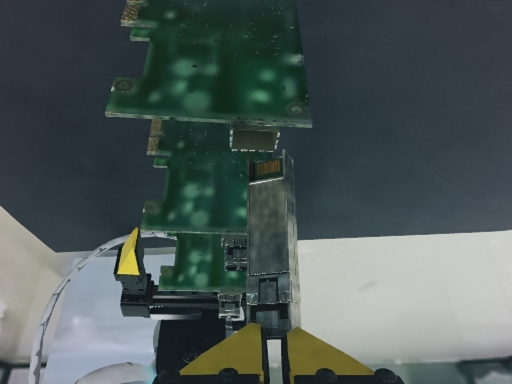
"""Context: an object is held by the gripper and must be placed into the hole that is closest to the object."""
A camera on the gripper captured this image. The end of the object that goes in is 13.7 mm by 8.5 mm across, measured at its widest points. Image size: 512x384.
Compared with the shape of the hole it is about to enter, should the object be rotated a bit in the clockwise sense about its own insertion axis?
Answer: Yes

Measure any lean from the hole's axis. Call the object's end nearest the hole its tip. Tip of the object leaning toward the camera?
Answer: Yes

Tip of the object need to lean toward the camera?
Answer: No

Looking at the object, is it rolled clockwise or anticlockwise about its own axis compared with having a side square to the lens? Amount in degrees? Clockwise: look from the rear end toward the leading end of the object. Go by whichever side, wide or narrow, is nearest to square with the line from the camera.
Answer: 21.4 degrees anticlockwise

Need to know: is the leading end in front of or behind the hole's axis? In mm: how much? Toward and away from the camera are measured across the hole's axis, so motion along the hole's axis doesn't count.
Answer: 7.0 mm behind

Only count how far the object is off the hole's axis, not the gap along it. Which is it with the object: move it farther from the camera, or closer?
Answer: Move it closer to the camera, 7.0 mm.

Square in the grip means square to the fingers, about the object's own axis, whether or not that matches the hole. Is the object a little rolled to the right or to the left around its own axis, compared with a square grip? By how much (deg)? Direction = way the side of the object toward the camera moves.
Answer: 22.8 degrees left

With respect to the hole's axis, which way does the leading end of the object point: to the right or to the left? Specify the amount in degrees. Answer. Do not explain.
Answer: 0.9 degrees right

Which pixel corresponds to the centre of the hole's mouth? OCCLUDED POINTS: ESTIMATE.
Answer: (254, 140)

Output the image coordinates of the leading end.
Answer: (269, 156)

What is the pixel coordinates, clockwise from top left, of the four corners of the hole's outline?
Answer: (233, 128), (278, 131), (273, 151), (231, 149)

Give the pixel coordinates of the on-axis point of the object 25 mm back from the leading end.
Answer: (271, 228)

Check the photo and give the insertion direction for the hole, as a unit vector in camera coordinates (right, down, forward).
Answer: [-0.02, -0.84, 0.55]

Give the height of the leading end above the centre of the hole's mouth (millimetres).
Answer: 1.3

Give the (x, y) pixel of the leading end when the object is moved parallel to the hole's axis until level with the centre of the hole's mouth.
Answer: (269, 153)
